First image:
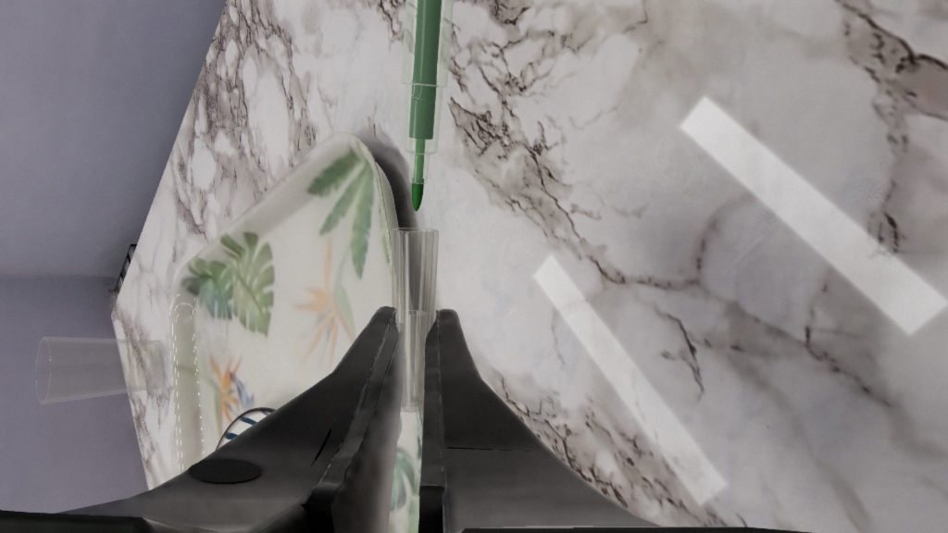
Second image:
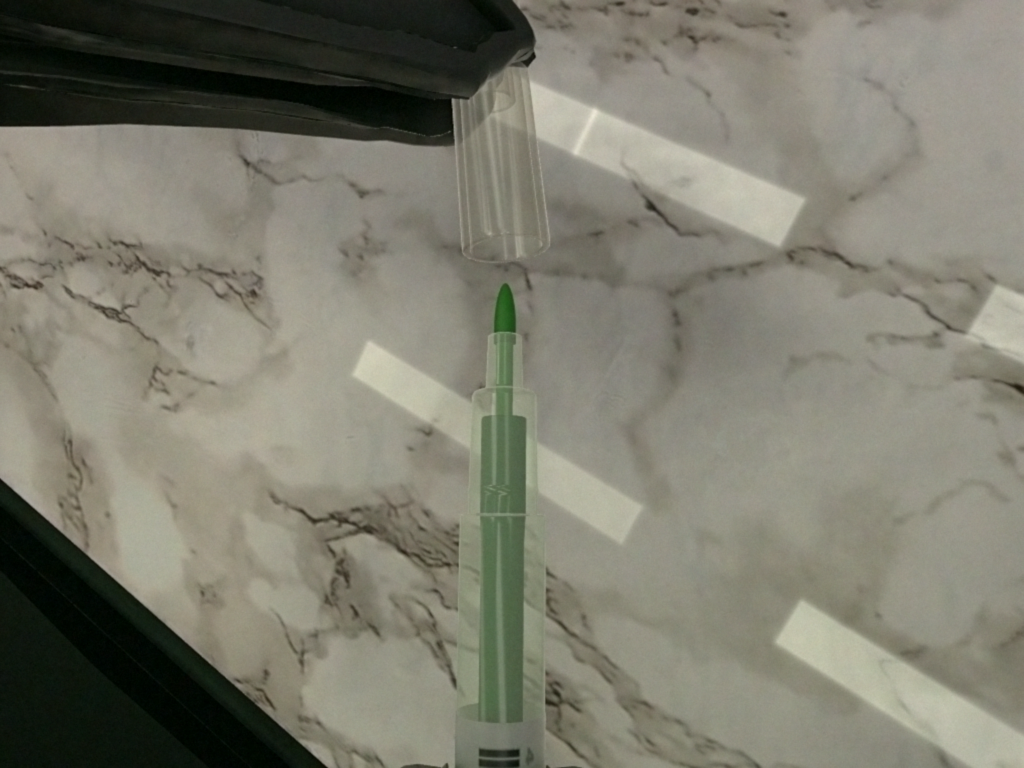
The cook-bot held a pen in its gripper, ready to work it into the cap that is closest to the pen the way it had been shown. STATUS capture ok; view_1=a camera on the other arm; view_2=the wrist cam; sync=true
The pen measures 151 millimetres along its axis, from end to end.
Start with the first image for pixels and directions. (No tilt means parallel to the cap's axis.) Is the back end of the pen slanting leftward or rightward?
It slants rightward.
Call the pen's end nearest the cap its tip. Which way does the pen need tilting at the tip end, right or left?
Right
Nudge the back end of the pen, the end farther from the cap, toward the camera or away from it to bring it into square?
Away from it
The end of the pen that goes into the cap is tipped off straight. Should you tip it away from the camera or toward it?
toward
